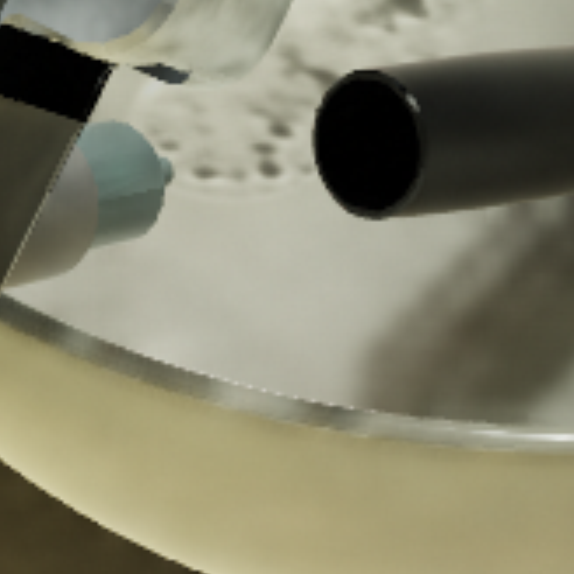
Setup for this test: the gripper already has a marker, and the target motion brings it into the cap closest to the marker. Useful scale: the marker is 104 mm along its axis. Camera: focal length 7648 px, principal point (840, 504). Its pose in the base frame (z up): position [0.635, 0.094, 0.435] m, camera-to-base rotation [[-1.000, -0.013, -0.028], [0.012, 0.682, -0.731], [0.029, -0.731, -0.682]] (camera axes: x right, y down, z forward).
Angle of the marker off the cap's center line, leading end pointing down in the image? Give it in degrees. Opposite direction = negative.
-3
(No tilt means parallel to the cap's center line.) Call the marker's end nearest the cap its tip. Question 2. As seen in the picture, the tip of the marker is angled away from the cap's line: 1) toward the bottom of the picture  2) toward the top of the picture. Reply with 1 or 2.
2
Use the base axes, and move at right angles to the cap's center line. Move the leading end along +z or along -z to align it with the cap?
-z
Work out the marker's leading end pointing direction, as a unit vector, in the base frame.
[-0.55, -0.72, -0.43]
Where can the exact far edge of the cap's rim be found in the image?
(317, 151)
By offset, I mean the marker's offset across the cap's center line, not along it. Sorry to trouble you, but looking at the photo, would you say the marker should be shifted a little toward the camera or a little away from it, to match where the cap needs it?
away
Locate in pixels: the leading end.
(167, 170)
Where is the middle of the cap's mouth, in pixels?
(367, 145)
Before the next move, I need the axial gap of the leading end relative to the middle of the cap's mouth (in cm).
3.04
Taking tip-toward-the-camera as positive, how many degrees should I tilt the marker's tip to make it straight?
4 degrees
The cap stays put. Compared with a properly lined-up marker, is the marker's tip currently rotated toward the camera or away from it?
The tip is rotated 4° away from the camera.
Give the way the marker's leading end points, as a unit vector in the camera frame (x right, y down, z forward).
[0.53, -0.17, 0.83]
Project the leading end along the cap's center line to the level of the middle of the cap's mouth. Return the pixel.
(417, 137)
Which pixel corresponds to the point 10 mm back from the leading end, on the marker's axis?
(88, 187)
